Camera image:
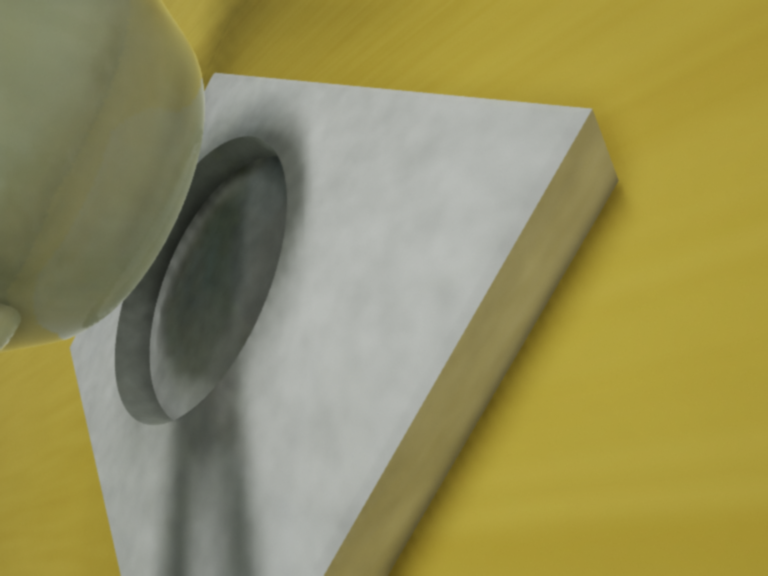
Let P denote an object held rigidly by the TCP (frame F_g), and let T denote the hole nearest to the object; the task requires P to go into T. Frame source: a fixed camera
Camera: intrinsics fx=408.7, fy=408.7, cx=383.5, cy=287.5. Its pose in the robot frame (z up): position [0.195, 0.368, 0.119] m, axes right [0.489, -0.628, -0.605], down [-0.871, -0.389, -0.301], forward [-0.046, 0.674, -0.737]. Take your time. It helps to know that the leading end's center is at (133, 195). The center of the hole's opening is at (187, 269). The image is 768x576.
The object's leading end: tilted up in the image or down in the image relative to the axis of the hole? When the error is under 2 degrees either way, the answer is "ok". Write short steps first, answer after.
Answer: Leading end at (133, 195)
20 mm back along its center line: (33, 152)
If it were straight, that would be at (33, 151)
The difference has a component of 1.9 px down in the image
At about 4.72 px/mm, that's 1.9 / 4.72 = 0.4 mm
Its back end leans asin(0.4 / 20) = 1° that way, so its leading end points up in the image
So: ok
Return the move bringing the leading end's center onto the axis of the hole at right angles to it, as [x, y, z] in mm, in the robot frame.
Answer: [-12.6, -2.5, 0.0]
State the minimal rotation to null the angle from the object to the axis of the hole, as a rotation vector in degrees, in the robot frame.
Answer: [-2, 1, 0]
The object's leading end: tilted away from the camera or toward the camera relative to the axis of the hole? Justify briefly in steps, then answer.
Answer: Leading end at (133, 195)
20 mm back along its center line: (33, 152)
If it were straight, that would be at (33, 151)
The difference has a component of 0.3 px toward the camera
At about 0.62 px/mm, that's 0.3 / 0.62 = 0.5 mm
Its back end leans asin(0.5 / 20) = 1° that way, so its leading end points away from the camera
So: Away
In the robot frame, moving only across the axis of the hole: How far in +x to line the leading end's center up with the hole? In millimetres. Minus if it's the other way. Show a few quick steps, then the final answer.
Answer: Move down in the image ≈ 12.8 mm, along [-0.98, -0.18, 0.00]
Move away from the camera ≈ -0.1 mm, along [-0.18, 0.98, 0.00]
x: 12.8 × -0.98 + -0.1 × -0.18 = -12.5 mm
So: -12.5
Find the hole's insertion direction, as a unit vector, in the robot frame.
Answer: [0.00, 0.00, -1.00]
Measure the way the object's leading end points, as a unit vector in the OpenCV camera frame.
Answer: [0.59, 0.28, 0.76]
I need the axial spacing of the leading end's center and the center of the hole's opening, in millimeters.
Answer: 19.5
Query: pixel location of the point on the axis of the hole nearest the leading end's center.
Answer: (111, 242)
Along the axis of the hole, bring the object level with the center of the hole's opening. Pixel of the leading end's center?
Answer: (206, 227)
